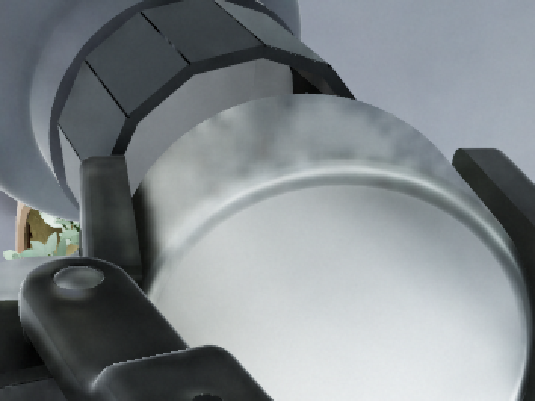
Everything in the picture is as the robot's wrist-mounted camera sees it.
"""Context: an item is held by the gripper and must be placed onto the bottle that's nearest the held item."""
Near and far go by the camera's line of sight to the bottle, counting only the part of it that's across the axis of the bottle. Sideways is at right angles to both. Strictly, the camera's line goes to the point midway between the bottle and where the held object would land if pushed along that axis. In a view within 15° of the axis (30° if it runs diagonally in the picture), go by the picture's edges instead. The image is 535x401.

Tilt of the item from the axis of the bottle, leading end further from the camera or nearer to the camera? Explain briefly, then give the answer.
Leading end at (295, 263)
20 mm back along its center line: (324, 339)
If it were straight, that would be at (368, 349)
The difference has a component of 30.0 px nearer to the camera
At about 6.02 px/mm, that's 30.0 / 6.02 = 5.0 mm
Its tail end leans asin(5.0 / 20) = 14° that way, so its leading end points further from the camera
Answer: further
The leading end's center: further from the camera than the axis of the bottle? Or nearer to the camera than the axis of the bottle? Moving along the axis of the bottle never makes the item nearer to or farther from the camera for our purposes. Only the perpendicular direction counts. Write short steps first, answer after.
Leading end at (295, 263), bottle at (239, 183)
Gap along the axis ≈ 14.6 mm
Pushed straight on, it lands at (253, 212)
Its miss has a component of 30.0 px further from the camera
Scale that way ≈ 5.4 px/mm
Offset = 30.0 / 5.4 = 5.6 mm
Answer: further
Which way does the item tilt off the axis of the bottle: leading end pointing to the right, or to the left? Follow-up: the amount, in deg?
9° right
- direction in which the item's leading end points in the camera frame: [0.00, -0.27, 0.96]
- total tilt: 17°
